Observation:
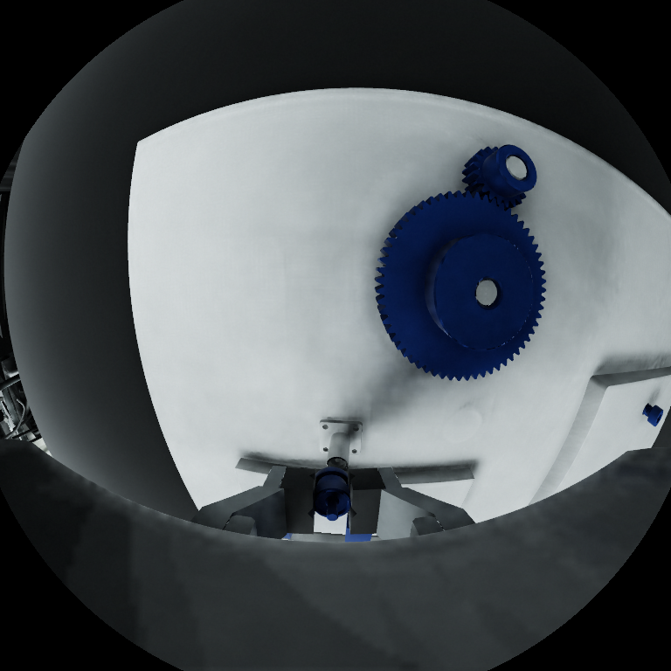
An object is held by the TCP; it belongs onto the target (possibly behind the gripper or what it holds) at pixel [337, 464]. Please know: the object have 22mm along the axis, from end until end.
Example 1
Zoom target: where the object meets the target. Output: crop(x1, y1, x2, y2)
crop(250, 430, 380, 560)
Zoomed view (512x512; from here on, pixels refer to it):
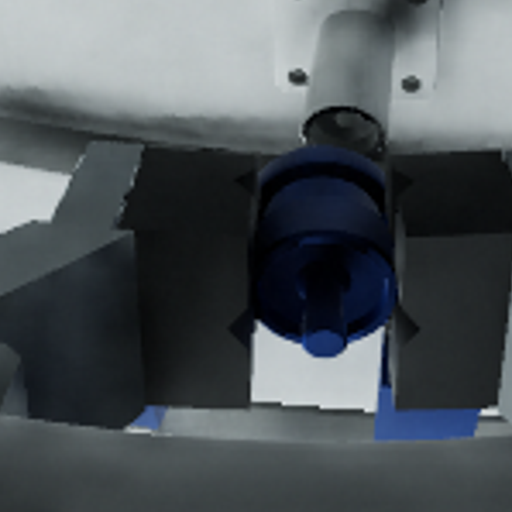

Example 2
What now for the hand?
Swing the object's rear end 5° left and 18° away from the camera, pivoting on its leading end. Move the object 1.1 mm right and 5.1 mm toward the camera. Then slide it straight on.

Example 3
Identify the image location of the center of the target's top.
x=343, y=134

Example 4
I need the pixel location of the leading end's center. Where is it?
x=321, y=204

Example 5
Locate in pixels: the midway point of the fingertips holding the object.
x=321, y=212

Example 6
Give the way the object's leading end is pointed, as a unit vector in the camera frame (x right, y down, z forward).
[-0.02, 0.03, 1.00]

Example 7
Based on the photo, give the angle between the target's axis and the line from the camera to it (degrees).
45
